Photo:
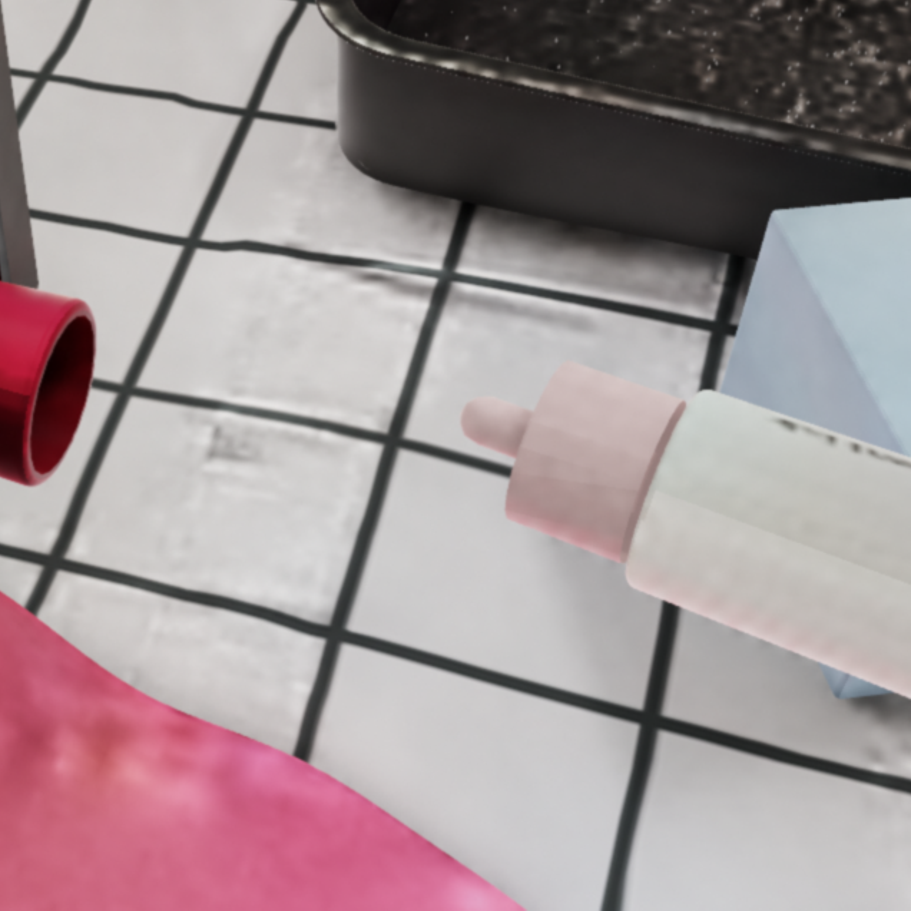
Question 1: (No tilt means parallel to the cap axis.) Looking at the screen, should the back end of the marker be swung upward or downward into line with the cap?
upward

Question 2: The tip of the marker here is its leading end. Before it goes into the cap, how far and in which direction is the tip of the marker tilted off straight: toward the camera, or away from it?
9° away from the camera

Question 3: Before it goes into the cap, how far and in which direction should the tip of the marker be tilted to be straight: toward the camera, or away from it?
9° toward the camera

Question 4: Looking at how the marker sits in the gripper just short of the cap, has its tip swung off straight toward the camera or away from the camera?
Its tip has swung 9° away from the camera.

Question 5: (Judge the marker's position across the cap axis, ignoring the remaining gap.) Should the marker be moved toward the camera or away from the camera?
away from the camera

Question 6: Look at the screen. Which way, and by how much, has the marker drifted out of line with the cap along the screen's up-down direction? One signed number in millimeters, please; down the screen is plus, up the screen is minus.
-6.9 mm

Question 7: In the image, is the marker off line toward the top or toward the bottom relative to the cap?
Toward the top
